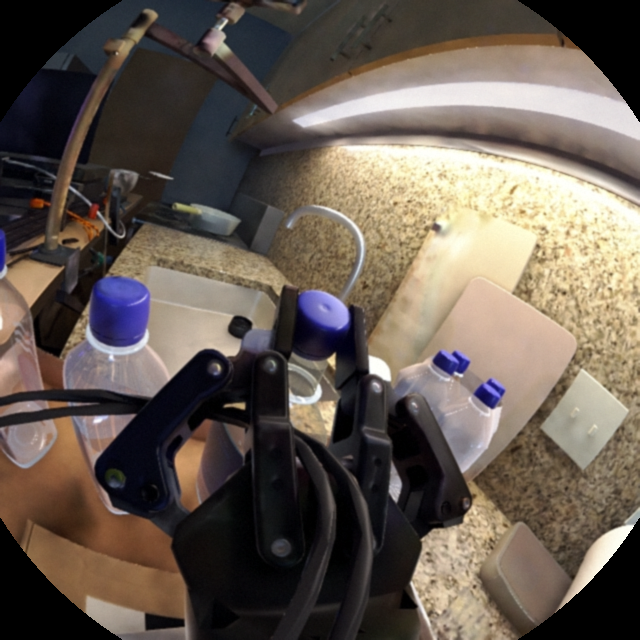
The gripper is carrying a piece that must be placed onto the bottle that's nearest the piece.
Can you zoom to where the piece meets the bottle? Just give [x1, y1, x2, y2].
[260, 290, 360, 390]
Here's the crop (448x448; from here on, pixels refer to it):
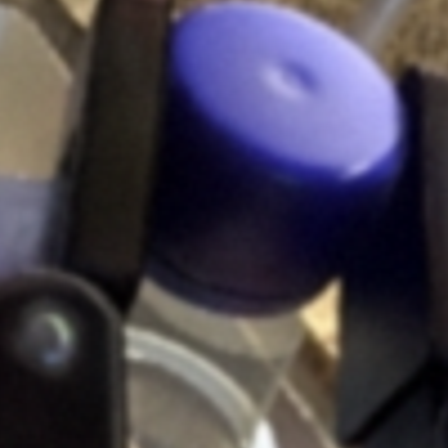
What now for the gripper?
Tilt the piece's upper end 19 degrees away from the viewer, pivoting on its lower end. Shift the piece 3.4 mm to the right and 1.7 mm toward the viewer. Then push it straight on.
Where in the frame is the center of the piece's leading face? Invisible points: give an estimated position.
(219, 219)
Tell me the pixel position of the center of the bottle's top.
(215, 292)
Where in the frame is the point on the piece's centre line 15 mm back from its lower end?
(267, 126)
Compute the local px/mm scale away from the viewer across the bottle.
3.9
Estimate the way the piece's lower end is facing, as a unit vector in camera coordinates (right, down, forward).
[-0.37, 0.70, 0.61]
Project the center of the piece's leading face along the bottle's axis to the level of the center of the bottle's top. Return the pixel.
(191, 272)
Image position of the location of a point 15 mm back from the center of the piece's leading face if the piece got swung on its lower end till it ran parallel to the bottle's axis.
(276, 106)
